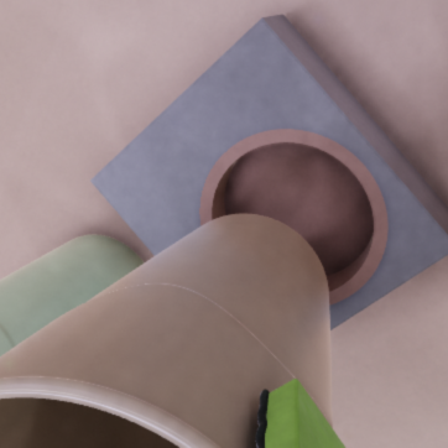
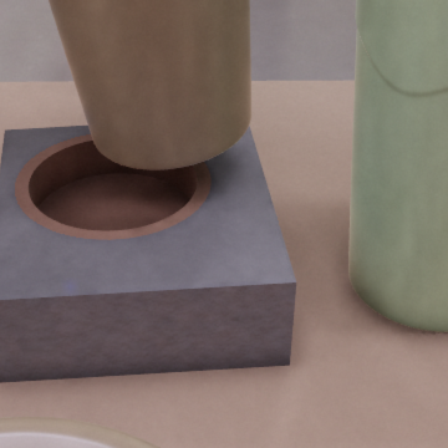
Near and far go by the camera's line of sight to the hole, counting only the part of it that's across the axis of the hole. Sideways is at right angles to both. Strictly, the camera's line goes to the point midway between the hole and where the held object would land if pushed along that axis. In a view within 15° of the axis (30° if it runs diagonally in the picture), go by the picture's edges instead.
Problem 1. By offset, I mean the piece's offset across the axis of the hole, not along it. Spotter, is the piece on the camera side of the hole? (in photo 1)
No
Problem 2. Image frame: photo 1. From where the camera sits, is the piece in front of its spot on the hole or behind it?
behind
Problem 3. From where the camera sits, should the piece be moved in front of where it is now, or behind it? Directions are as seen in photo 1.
in front
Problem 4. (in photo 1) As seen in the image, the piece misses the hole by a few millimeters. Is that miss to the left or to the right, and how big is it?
To the left, 1.0 mm
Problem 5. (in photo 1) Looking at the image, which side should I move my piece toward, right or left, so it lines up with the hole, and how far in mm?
Right, 1.0 mm
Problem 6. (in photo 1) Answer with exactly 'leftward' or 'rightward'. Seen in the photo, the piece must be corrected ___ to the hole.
rightward
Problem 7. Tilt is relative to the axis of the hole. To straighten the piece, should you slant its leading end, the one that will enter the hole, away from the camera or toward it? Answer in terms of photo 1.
toward
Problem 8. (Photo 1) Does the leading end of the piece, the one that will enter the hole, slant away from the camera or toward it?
away
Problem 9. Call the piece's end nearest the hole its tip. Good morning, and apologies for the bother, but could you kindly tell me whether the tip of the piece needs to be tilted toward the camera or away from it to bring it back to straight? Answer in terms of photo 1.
Toward
